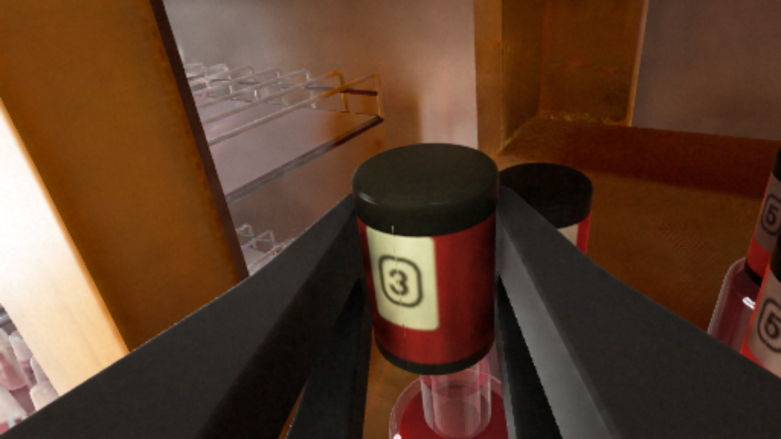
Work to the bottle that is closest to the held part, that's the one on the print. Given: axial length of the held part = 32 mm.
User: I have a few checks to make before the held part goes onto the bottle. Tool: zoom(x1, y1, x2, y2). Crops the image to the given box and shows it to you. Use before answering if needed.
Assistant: zoom(280, 99, 620, 439)
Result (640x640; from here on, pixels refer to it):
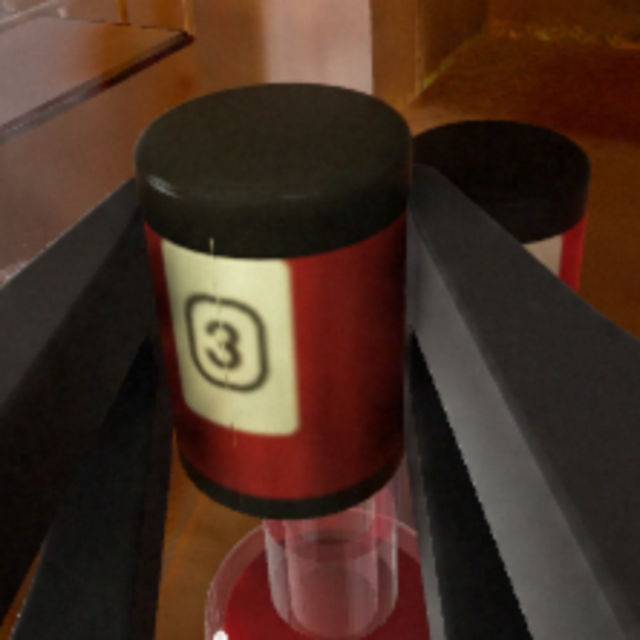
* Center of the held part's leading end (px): x=290, y=434
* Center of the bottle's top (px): x=328, y=508
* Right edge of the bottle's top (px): x=396, y=506
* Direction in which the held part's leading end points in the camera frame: [0.09, 0.87, 0.49]
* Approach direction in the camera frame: [0.11, 0.86, 0.50]
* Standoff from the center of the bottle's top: 8.7 mm
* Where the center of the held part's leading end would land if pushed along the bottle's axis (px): x=295, y=499
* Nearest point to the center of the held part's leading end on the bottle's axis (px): x=324, y=443

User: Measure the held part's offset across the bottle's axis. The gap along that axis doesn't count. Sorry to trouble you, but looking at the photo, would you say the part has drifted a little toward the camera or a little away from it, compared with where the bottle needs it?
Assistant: away

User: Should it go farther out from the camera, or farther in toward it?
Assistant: Farther in toward the camera, 1.5 mm.

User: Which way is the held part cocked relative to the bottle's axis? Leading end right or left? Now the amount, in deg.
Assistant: 1° left
